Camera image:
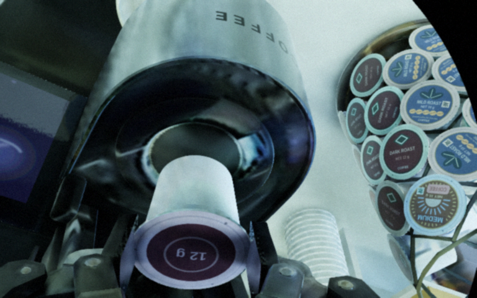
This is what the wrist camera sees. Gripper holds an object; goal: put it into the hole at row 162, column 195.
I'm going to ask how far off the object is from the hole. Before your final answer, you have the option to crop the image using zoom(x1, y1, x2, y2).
zoom(80, 68, 310, 298)
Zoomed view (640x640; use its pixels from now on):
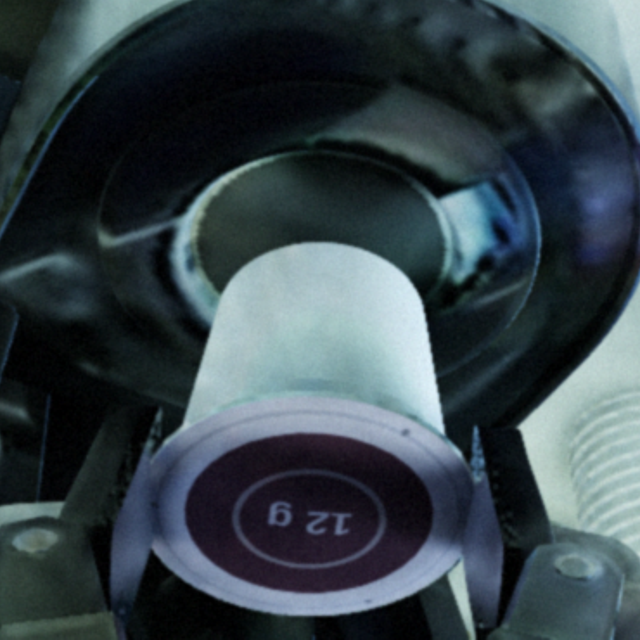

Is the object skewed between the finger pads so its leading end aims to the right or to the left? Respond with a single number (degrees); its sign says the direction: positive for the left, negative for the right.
1

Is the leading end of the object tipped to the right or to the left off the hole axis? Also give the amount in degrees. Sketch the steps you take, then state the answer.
Leading end at (321, 320)
30 mm back along its center line: (314, 446)
If it were straight, that would be at (315, 455)
The difference has a component of 0.7 px to the left
At about 6.28 px/mm, that's 0.7 / 6.28 = 0.1 mm
Its rear end leans asin(0.1 / 30) = 0° that way
Answer: 0°

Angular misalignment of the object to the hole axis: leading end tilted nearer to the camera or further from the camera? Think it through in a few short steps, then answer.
Leading end at (321, 320)
30 mm back along its center line: (314, 446)
If it were straight, that would be at (315, 455)
The difference has a component of 8.9 px nearer to the camera
At about 3.88 px/mm, that's 8.9 / 3.88 = 2.3 mm
Its rear end leans asin(2.3 / 30) = 4° that way, so its leading end points further from the camera
Answer: Further

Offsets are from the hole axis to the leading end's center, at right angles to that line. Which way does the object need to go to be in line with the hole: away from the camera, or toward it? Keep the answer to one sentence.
It needs to go away from the camera.

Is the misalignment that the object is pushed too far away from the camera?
No

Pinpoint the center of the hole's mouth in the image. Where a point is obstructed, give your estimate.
(320, 262)

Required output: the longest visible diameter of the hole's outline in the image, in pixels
284 px

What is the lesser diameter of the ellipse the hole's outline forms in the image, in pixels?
203 px

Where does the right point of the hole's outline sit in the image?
(461, 269)

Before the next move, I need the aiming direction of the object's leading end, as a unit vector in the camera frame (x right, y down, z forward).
[-0.04, -0.61, 0.79]

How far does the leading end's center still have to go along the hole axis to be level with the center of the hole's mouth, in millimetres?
19.4 mm

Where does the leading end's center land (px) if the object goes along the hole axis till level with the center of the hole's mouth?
(325, 246)
